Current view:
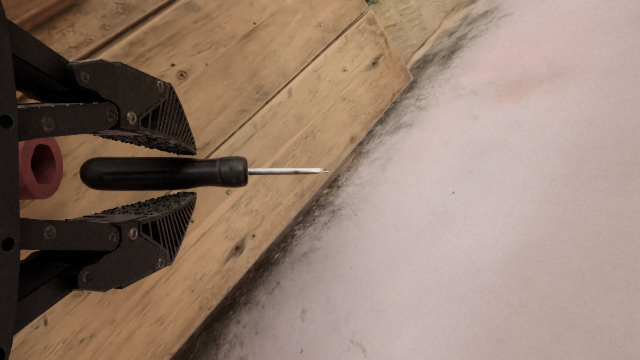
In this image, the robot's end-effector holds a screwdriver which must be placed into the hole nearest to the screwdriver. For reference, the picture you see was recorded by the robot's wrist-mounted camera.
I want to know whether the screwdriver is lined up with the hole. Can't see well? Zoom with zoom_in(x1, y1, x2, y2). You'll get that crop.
zoom_in(0, 60, 240, 300)
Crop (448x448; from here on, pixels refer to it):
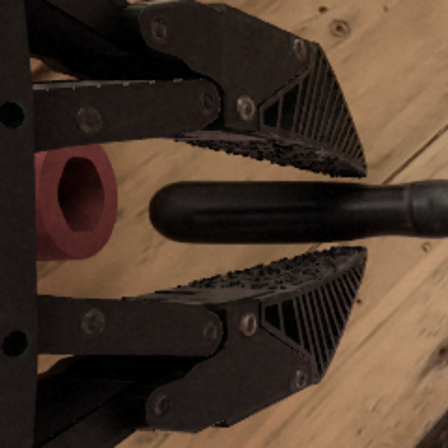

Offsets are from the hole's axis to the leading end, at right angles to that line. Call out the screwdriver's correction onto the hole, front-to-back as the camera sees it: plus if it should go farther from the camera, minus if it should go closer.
-8 mm

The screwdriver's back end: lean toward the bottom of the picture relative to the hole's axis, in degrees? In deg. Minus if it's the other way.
1

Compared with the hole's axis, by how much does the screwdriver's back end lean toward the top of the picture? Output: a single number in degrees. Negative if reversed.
-1

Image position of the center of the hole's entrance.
(82, 195)

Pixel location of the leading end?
(152, 211)

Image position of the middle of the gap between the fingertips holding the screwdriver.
(347, 211)

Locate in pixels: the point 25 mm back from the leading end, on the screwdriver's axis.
(244, 211)

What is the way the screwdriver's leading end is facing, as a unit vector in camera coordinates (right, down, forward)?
[-0.98, 0.01, -0.20]

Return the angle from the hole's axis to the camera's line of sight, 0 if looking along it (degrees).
62

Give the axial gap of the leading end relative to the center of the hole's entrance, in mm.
14

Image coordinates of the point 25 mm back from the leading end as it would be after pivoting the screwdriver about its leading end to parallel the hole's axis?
(243, 210)

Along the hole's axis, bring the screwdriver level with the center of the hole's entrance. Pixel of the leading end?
(100, 212)

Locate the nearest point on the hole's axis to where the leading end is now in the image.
(136, 194)
